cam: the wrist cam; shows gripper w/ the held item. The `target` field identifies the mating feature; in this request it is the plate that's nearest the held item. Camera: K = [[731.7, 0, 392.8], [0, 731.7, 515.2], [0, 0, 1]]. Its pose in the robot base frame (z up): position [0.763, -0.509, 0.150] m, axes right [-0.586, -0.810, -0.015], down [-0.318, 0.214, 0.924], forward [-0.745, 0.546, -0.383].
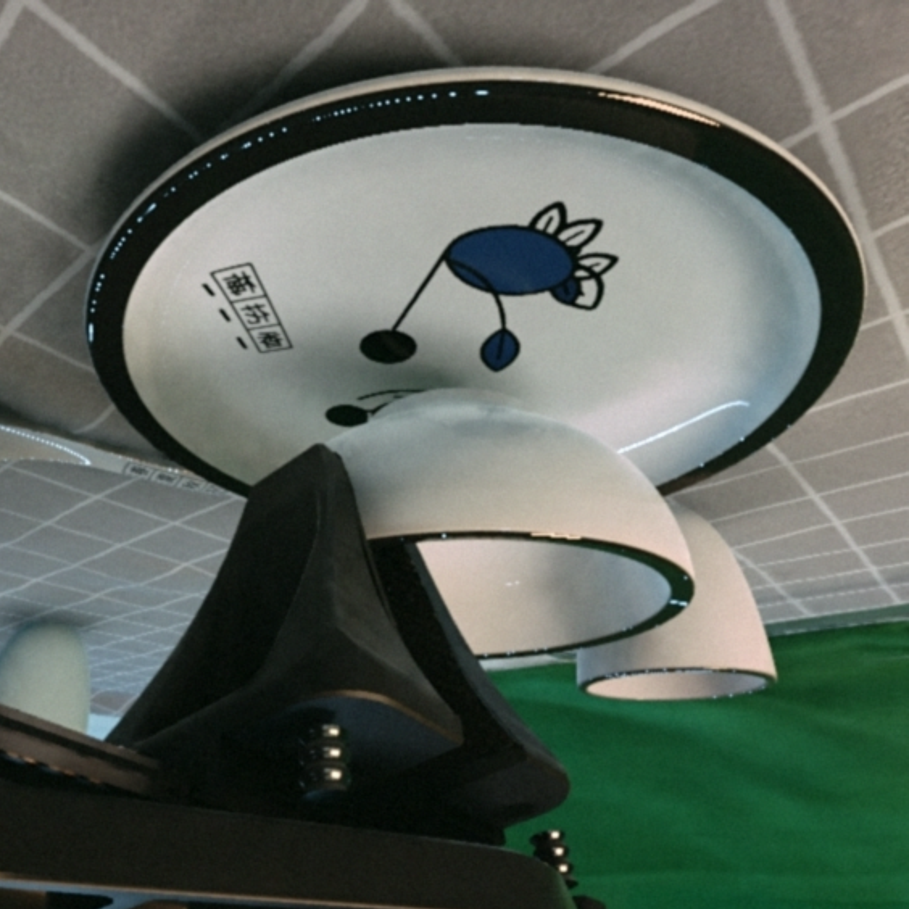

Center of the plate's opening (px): [455, 408]
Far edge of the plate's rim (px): [457, 529]
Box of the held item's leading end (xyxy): [364, 385, 543, 475]
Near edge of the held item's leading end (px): [451, 385]
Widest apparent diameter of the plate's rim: 724 px
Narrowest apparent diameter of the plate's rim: 411 px
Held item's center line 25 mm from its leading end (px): [456, 516]
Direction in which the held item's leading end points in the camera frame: [-0.01, -0.92, 0.40]
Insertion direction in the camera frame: [0.01, -0.92, 0.38]
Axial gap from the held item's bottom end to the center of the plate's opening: 2.1 mm
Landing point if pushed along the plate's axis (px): [452, 429]
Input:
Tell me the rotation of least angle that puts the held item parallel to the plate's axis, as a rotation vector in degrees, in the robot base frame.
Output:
[-1, 0, 0]
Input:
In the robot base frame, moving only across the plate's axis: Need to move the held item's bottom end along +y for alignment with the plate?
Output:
No
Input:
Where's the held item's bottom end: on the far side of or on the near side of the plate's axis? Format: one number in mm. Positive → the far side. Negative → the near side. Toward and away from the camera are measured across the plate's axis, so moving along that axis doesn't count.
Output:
+11.4
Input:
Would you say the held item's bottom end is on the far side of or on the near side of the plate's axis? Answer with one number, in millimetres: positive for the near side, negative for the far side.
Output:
-11.4
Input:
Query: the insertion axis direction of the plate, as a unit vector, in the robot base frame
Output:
[0.00, 0.00, -1.00]
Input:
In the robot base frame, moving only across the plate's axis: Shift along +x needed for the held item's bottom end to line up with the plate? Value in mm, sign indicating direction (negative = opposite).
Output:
+9.3
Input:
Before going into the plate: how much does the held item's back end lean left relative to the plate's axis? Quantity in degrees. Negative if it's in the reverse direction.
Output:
-1
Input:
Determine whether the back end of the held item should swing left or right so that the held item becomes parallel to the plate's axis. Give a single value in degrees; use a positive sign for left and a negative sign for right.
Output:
+1
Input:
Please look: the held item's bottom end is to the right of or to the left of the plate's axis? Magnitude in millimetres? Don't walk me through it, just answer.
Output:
0.9 mm left
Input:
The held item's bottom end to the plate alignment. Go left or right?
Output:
Right
